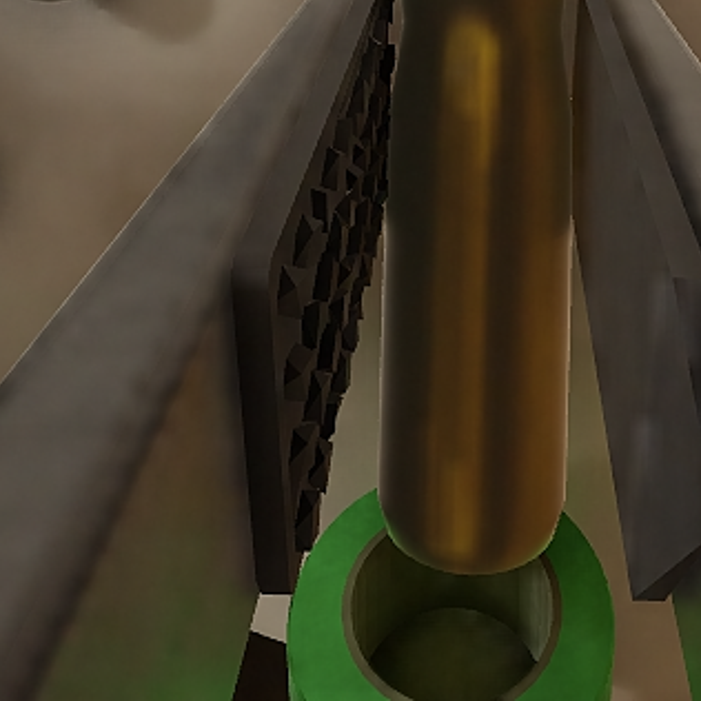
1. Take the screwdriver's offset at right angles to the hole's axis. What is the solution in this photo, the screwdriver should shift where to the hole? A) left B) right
A
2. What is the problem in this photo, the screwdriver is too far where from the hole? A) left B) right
B
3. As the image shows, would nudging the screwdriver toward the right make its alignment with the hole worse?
Yes
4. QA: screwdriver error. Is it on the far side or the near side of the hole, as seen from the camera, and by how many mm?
Far side, 3.8 mm
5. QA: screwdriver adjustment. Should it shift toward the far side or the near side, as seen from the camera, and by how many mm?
Near side, 3.8 mm
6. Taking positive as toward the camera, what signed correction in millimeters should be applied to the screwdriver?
+3.8 mm
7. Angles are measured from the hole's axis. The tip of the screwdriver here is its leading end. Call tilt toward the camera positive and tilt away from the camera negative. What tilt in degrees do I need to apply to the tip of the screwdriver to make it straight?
-16°
